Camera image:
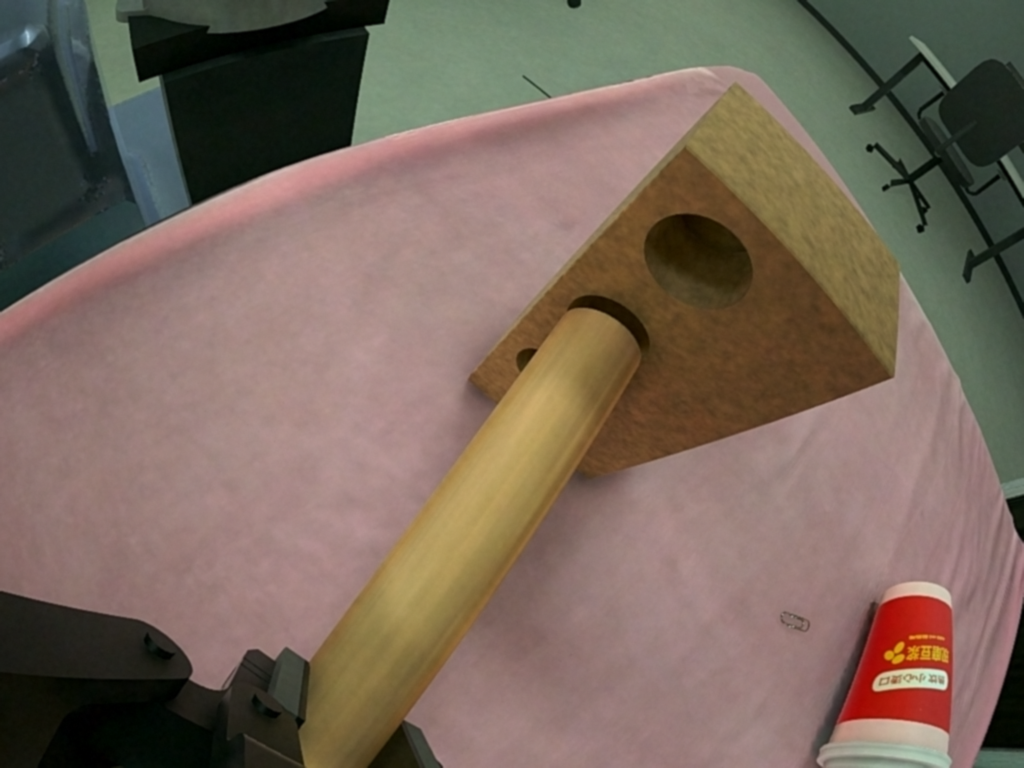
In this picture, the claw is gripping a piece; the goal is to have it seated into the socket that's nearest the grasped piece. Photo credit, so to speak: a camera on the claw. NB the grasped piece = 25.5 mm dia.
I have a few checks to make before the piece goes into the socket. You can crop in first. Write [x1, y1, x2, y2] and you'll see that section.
[320, 170, 790, 640]
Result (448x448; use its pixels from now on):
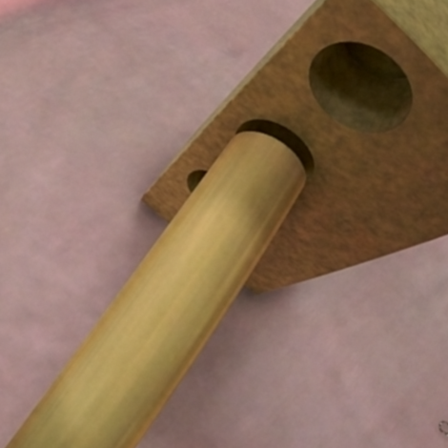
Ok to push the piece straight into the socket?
Not yet. Swing the piece's back end 5° to the near side, pivoting on its leading end. Then push it straight in.
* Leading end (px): [268, 161]
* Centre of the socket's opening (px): [273, 154]
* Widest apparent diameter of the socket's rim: 88 px
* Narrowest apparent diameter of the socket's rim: 54 px
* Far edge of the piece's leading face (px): [256, 178]
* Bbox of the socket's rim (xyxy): [235, 119, 314, 186]
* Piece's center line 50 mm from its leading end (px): [175, 299]
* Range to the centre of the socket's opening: 14.7 cm
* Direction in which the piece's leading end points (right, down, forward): [0.55, -0.74, 0.38]
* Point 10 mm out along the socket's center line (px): [258, 176]
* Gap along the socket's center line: 3 mm
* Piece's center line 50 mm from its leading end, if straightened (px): [178, 295]
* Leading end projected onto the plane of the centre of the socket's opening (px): [273, 153]
